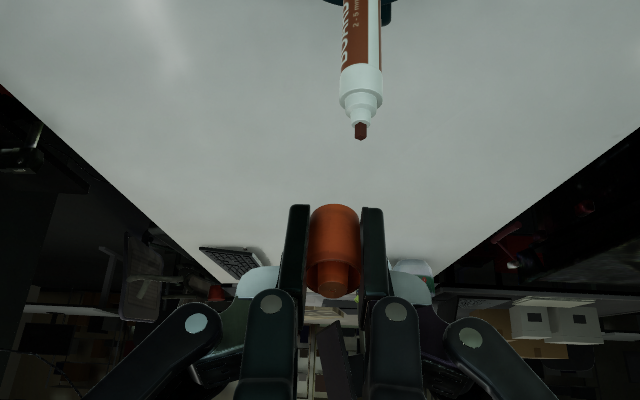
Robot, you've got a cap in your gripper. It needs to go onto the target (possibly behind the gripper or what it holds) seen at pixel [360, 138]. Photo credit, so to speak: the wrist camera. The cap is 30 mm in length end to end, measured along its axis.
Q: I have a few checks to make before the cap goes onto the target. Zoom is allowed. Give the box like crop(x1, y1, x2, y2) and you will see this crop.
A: crop(260, 90, 470, 300)
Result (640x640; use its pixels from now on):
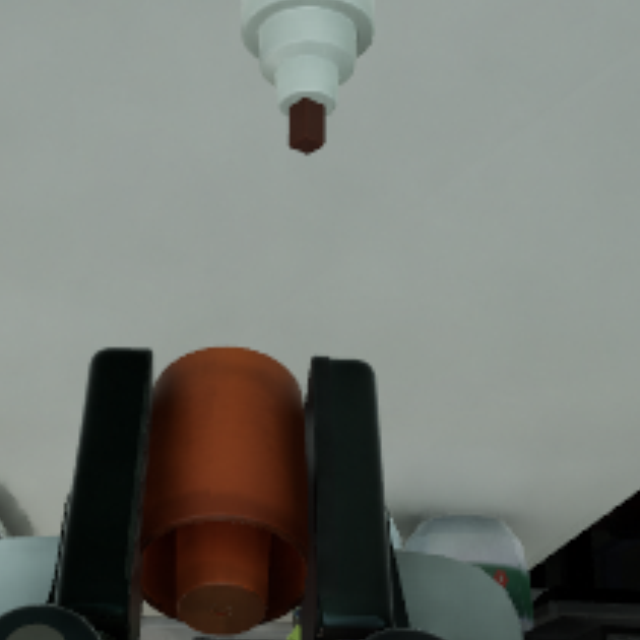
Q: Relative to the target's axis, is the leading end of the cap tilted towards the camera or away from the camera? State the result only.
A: away
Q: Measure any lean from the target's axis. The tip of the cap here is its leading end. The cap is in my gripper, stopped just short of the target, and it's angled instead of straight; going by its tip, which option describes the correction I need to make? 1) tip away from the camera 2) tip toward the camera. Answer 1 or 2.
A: 2
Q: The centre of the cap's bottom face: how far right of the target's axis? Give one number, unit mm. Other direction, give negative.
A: -9.2
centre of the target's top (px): [306, 147]
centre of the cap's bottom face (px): [227, 400]
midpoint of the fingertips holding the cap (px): [228, 408]
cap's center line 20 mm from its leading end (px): [223, 532]
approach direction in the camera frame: [0.04, -0.93, 0.36]
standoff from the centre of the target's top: 34.8 mm
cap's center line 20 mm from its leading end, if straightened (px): [221, 567]
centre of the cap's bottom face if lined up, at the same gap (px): [304, 402]
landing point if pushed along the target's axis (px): [235, 145]
